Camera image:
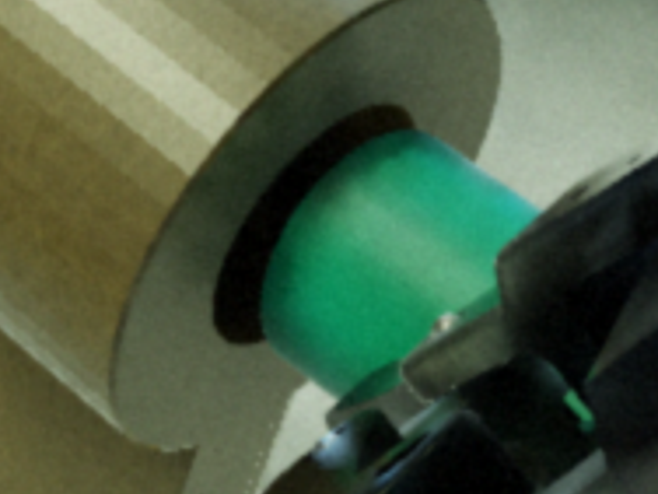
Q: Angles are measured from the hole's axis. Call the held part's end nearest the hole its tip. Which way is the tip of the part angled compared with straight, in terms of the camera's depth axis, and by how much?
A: Away from the camera, 8.6°
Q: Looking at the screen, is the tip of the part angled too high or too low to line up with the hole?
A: Too low
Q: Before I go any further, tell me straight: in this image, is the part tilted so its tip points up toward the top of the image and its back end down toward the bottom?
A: No
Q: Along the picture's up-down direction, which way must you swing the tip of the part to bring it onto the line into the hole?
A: Upward
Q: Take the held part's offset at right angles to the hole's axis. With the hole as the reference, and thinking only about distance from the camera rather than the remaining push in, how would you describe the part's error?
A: Closer to the camera than the target
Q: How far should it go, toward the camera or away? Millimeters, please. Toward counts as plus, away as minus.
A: -4 mm
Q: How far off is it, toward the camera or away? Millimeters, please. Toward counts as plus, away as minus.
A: +4 mm
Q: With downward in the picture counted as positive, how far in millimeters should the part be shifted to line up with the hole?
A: +1 mm
